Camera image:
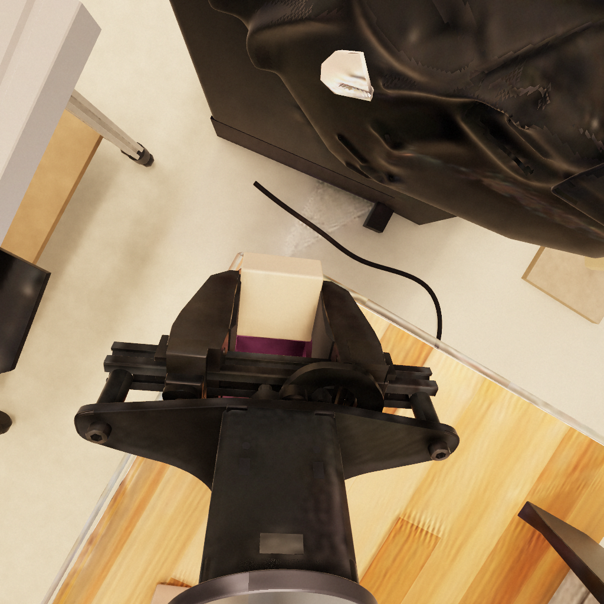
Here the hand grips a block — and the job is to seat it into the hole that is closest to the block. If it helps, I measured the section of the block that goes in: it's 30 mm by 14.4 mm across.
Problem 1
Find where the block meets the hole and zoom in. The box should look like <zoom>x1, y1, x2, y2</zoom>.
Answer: <zoom>220, 240, 370, 390</zoom>
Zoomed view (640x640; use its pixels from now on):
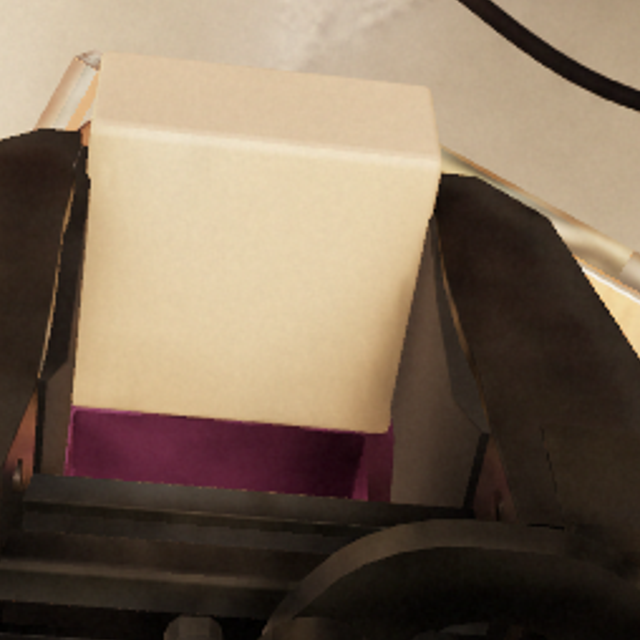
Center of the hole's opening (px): (218, 476)
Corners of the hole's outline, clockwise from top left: (73, 409), (365, 434), (369, 545), (58, 521)
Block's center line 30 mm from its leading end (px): (268, 108)
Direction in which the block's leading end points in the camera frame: [-0.15, 0.82, 0.55]
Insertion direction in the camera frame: [-0.14, 0.74, 0.65]
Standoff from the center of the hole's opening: 0.0139 m
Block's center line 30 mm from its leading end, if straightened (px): (265, 132)
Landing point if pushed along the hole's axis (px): (217, 473)

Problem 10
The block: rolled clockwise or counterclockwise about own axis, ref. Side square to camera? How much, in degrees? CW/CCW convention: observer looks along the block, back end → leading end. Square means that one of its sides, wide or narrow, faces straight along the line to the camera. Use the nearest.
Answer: Counterclockwise, 4°

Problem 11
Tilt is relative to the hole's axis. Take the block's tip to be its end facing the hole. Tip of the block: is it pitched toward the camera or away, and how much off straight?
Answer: Toward, 7°

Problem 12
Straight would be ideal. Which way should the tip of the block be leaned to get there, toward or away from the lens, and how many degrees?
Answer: Away from the lens, 7°

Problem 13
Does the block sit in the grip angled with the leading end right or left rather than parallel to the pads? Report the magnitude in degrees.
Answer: 0°
